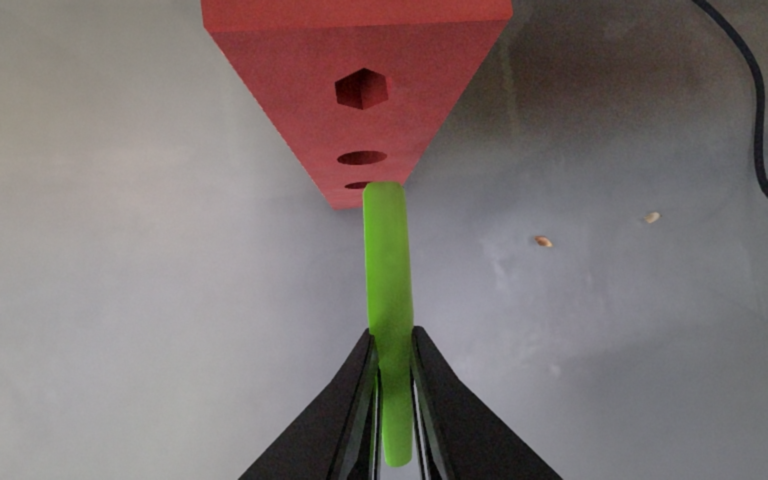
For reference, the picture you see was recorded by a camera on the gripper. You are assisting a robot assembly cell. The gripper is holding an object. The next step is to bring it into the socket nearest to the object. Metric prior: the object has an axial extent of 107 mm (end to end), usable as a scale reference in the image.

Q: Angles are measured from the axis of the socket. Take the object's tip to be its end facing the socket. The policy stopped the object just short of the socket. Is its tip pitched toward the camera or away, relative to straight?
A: Its tip is pitched toward the camera.
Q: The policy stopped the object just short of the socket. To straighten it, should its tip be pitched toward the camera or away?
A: Its tip should be pitched away from the camera.
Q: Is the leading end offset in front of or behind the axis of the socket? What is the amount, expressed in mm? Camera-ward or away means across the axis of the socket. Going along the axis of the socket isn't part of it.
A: 9.5 mm in front
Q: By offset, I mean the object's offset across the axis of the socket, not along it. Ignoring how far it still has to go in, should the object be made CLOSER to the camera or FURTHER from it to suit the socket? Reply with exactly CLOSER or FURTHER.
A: FURTHER
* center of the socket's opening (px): (362, 158)
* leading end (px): (383, 183)
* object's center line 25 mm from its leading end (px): (387, 251)
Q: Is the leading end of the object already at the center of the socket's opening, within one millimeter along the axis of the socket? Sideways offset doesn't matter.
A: no
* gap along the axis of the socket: 13.8 mm
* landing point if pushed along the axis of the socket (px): (378, 146)
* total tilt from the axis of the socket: 7°
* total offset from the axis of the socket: 11.7 mm
